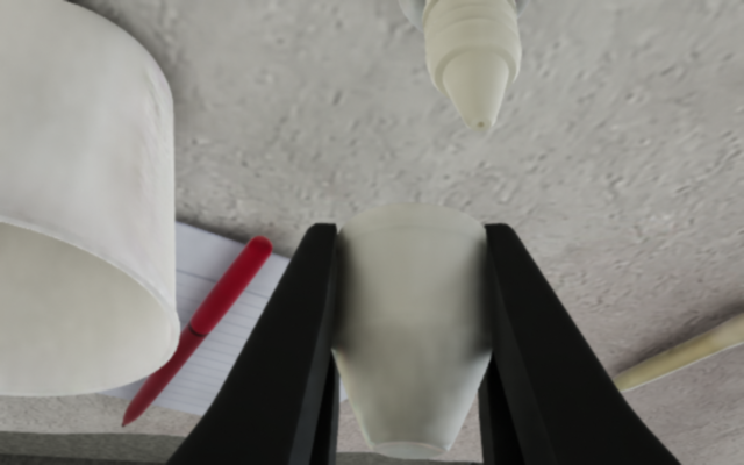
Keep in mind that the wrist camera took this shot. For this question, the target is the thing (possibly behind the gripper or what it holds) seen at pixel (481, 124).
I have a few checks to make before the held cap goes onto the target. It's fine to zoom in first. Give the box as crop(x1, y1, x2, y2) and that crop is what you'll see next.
crop(190, 5, 650, 465)
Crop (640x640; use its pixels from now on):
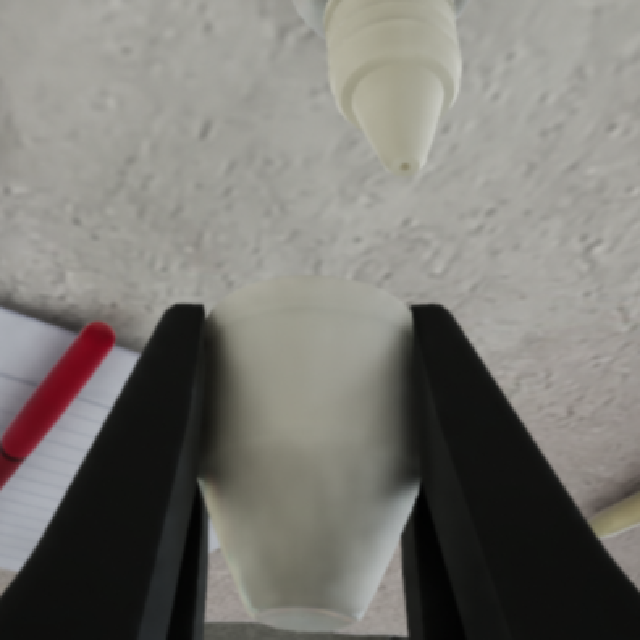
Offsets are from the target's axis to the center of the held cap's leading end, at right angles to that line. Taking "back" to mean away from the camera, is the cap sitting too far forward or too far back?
too far back
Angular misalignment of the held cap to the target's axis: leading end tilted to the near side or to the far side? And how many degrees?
near side, 3.2°
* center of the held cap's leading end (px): (311, 332)
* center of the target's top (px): (405, 166)
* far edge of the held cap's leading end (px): (322, 382)
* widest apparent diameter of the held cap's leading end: 215 px
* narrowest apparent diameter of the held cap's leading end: 109 px
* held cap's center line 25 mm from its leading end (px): (305, 609)
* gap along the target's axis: 15.6 mm
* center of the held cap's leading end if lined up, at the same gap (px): (425, 297)
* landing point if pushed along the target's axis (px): (302, 203)
